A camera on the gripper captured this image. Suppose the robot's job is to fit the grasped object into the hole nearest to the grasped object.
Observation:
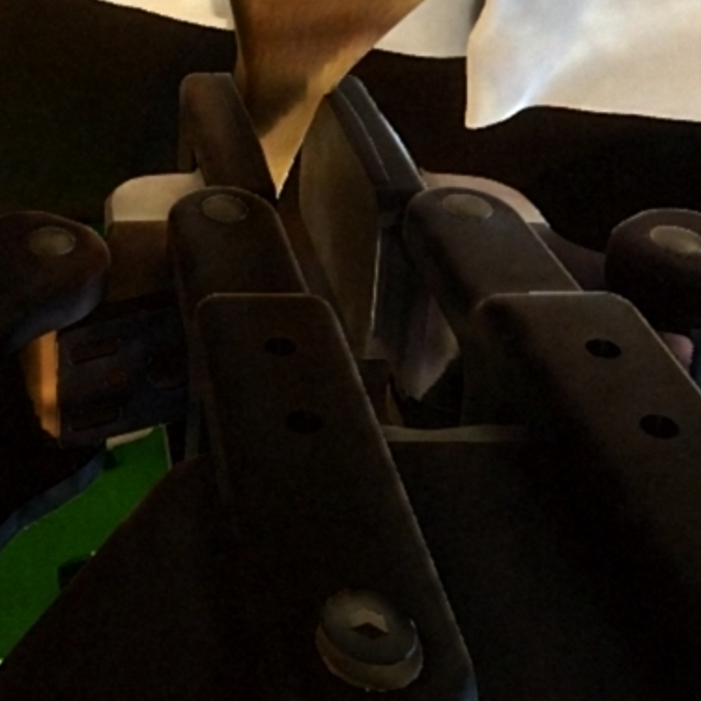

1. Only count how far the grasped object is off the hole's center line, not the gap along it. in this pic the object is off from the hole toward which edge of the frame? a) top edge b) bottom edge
a

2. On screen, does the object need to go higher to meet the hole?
No

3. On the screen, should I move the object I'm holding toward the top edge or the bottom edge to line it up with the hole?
bottom

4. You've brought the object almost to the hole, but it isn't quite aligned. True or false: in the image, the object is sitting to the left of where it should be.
False
